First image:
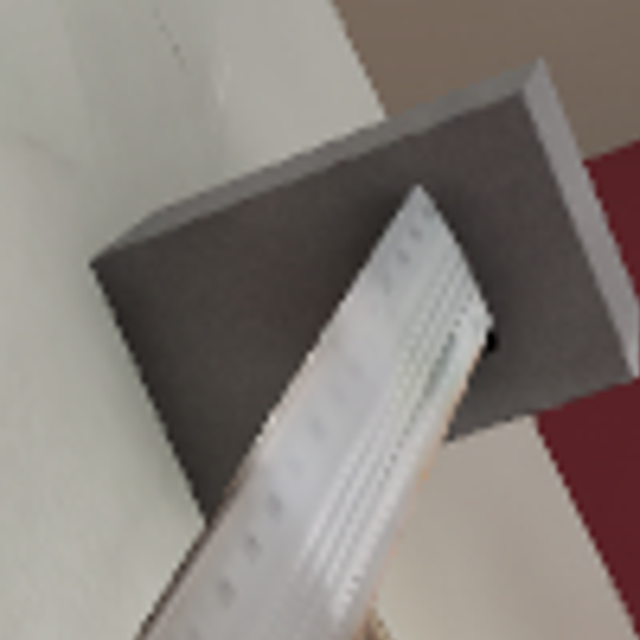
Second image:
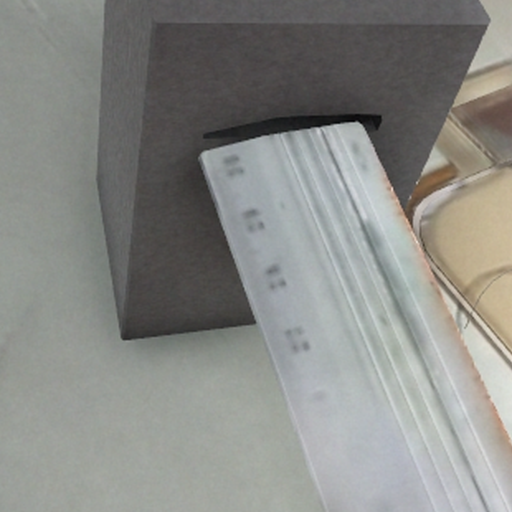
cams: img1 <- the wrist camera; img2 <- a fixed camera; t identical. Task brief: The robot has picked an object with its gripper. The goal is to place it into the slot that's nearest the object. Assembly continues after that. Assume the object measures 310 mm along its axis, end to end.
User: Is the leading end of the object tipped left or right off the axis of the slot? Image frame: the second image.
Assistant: left
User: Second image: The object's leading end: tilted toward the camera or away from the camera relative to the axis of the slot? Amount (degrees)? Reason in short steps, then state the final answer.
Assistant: If it were straight, the object would be seen about 49° from end-on
It's seen about 59° from end-on
Its rear end leans 59 - 49 = 10° away from the camera, so its leading end points toward the camera
Final answer: toward, 10 deg
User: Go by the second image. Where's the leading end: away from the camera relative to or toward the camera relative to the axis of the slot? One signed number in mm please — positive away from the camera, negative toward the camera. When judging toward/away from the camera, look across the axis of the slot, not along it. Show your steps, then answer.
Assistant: The second image: leading end at [283, 135], slot at [296, 125]
The first image: leading end at [455, 255], slot at [457, 272]
Let g be the gap along the axis, d the offset away from the second image's camera, and s the offset to the right in the second image
s ≈ -2.6 mm
In the second image it looks 0.8 mm out along the axis: 0.75 g + 0.66 d + 0.01 s = 0.8
In the first image it looks -2.4 mm out along the axis: 0.26 g + 0.91 d + 0.31 s = -2.4
Solving: g = 3.5 mm, d = -2.8 mm
Final answer: -2.8
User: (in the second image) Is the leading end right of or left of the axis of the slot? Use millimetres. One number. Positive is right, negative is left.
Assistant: -2.6
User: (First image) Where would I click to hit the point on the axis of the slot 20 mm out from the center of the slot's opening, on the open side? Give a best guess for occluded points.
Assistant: [443, 300]
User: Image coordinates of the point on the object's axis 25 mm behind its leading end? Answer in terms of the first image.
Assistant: [425, 314]
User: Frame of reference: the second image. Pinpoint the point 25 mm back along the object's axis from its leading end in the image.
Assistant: [337, 267]
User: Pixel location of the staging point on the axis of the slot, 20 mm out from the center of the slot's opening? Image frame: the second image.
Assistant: [328, 217]
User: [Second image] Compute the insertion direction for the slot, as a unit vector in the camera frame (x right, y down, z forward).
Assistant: [-0.28, -0.76, 0.59]
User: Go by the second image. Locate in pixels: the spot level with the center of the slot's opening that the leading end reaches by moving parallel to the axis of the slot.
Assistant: [277, 120]
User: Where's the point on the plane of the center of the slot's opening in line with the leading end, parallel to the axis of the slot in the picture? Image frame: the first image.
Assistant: [458, 250]
